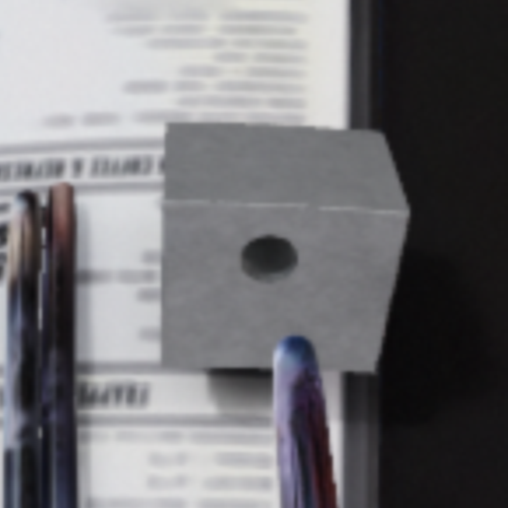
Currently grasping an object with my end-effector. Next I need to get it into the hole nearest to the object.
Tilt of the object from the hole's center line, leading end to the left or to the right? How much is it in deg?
1° right
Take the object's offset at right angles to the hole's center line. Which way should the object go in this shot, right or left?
It should go left.
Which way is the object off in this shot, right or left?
It's off to the right.
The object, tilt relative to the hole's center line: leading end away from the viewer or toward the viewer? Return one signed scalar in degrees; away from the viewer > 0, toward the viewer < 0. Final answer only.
+6
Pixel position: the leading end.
x=294, y=350
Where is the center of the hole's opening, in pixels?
x=268, y=259
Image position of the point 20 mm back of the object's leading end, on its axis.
x=300, y=408
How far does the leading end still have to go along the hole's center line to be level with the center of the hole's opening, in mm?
35.1 mm
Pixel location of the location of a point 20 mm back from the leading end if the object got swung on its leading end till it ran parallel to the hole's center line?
x=303, y=416
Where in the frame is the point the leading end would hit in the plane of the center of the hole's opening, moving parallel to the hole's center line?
x=281, y=255
